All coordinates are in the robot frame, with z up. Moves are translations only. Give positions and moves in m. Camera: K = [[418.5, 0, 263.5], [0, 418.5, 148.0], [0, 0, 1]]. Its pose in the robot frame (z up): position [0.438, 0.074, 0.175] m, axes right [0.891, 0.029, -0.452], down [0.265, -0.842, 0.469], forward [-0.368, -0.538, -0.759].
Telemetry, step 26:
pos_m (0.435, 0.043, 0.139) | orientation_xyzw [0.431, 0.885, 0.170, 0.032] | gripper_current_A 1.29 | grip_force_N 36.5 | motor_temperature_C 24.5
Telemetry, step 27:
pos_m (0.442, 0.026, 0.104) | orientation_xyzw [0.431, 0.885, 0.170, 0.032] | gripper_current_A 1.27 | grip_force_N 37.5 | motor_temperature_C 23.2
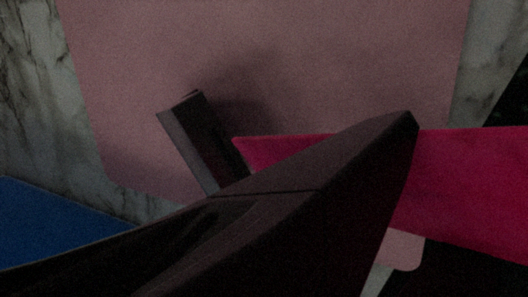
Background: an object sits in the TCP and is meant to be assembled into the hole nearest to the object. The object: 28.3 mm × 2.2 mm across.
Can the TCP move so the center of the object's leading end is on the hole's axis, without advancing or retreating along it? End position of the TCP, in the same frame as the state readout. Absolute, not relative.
(0.440, 0.028, 0.105)

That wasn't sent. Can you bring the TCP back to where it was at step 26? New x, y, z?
(0.435, 0.043, 0.139)

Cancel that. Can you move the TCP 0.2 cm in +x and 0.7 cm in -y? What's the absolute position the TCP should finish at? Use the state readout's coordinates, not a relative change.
(0.444, 0.019, 0.104)
